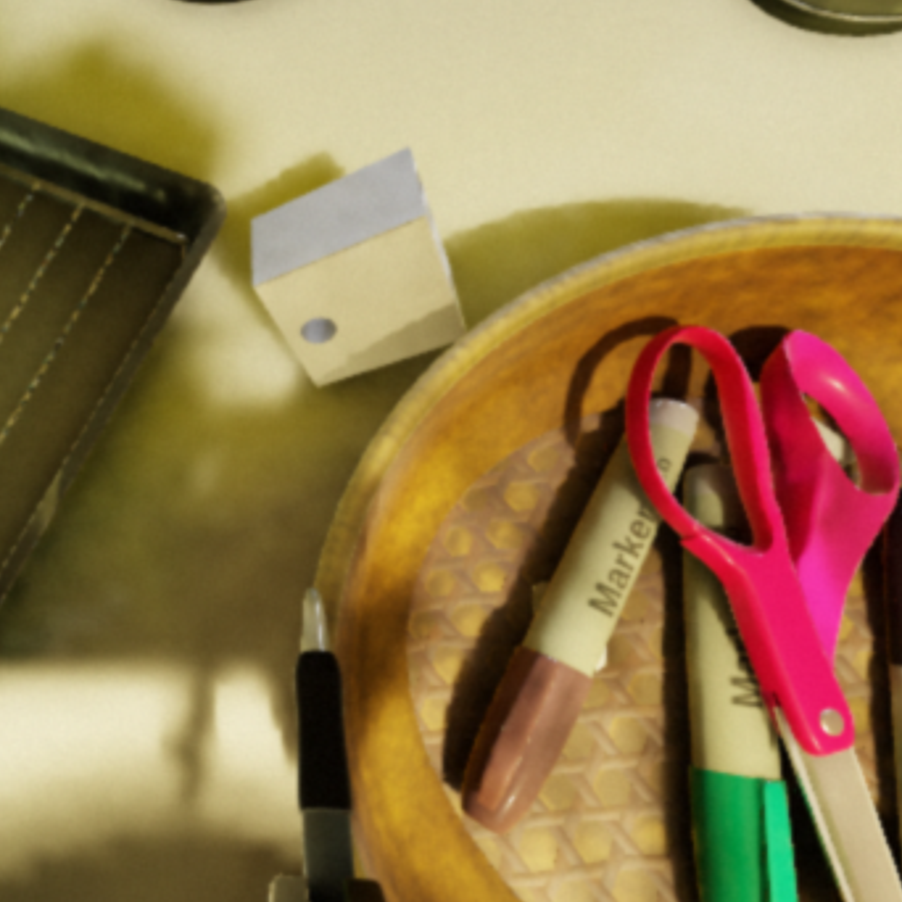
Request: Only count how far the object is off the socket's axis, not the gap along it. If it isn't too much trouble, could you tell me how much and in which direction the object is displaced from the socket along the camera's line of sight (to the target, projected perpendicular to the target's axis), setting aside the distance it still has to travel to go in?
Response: 8.1 mm toward the camera

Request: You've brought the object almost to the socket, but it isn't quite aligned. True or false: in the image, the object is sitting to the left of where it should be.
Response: True

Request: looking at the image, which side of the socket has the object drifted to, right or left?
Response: left

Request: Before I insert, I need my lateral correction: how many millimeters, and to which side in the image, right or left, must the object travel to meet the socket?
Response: 6.9 mm, right
